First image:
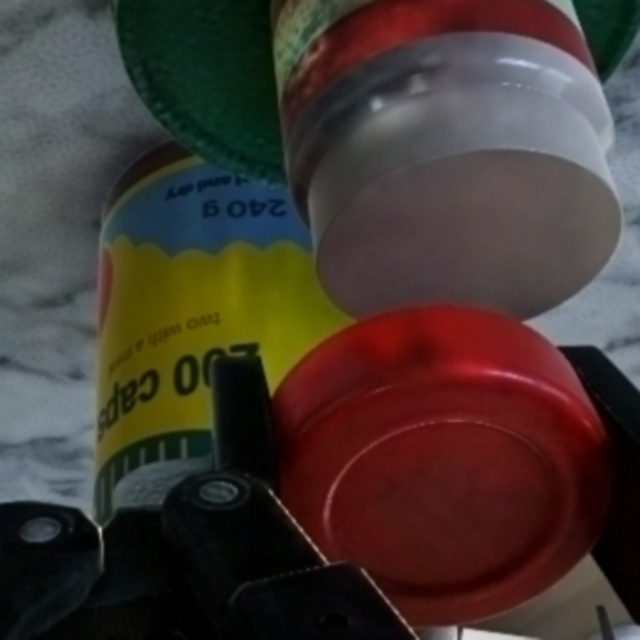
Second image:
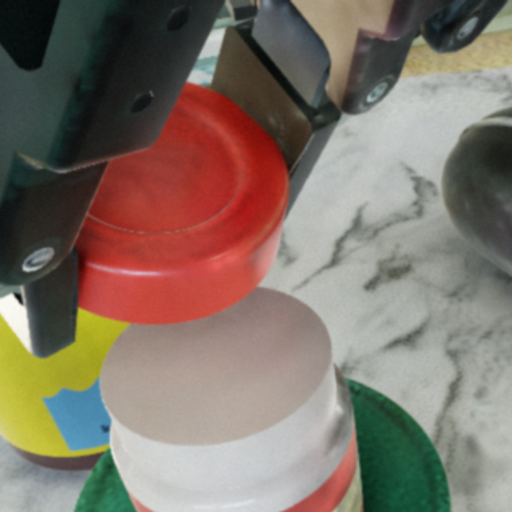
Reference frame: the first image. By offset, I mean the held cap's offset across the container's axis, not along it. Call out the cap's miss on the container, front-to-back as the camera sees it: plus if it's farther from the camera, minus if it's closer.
+17.8 mm
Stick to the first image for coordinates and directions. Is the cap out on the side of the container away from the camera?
Yes
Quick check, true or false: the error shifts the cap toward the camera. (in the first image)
False
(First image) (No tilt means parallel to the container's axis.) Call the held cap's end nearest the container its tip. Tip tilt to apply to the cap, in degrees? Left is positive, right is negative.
-4°
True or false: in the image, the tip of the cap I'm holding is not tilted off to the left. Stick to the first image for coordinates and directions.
False
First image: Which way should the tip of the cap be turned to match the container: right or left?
Right
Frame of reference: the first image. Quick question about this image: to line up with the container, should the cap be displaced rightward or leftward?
It should be displaced rightward.
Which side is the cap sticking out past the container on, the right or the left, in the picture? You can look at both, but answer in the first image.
left
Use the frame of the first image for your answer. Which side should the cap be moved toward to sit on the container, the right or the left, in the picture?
right
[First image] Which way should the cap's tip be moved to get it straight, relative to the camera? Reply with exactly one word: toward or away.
toward
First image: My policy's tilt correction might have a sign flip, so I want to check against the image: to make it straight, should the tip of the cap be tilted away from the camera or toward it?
The tip should be tilted toward the camera.
